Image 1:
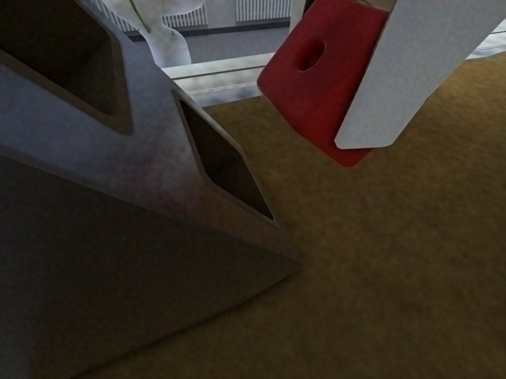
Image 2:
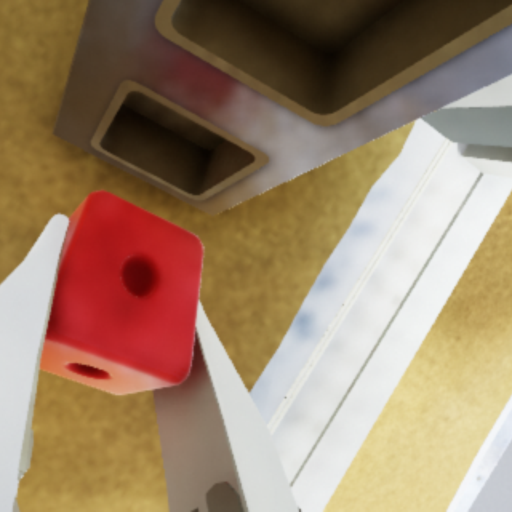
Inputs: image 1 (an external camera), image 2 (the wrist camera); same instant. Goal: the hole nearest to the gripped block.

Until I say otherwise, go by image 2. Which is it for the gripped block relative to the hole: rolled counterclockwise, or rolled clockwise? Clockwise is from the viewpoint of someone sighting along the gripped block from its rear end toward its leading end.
Clockwise
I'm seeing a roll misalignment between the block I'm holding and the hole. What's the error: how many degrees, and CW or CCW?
5.1° CW
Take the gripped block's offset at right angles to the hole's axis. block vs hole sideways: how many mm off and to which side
2.6 mm, left
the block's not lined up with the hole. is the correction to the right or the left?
to the right
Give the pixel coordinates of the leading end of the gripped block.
(126, 234)
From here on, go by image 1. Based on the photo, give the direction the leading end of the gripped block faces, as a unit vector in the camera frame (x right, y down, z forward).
[-0.63, 0.68, 0.37]
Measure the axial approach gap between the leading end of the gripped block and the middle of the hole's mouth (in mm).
26.4
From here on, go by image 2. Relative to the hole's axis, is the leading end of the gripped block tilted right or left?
Left
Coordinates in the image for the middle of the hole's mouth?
(169, 151)
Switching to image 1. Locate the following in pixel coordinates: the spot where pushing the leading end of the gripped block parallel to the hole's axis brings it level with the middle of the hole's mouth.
(240, 172)
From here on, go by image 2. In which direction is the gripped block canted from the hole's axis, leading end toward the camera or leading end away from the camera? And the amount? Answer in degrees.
12.5 degrees away
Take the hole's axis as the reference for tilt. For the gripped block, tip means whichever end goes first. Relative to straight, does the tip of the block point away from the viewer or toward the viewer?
away
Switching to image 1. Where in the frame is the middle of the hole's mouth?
(229, 162)
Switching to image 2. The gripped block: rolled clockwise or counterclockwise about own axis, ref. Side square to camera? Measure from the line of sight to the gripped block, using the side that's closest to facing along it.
Clockwise
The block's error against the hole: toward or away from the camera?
Away
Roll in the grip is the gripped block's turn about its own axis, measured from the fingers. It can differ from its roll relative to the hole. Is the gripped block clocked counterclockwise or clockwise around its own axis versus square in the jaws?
Counterclockwise
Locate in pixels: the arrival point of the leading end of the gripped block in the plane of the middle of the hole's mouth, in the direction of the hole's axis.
(158, 157)
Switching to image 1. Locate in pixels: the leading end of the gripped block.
(300, 128)
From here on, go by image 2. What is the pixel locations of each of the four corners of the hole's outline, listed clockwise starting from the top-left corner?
(131, 87), (260, 158), (196, 197), (97, 146)
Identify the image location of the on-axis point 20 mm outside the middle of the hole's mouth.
(146, 210)
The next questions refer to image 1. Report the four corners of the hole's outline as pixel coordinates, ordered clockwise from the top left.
(177, 95), (240, 152), (275, 222), (208, 179)
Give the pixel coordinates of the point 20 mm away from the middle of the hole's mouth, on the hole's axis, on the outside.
(275, 126)
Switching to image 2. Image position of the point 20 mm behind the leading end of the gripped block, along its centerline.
(106, 307)
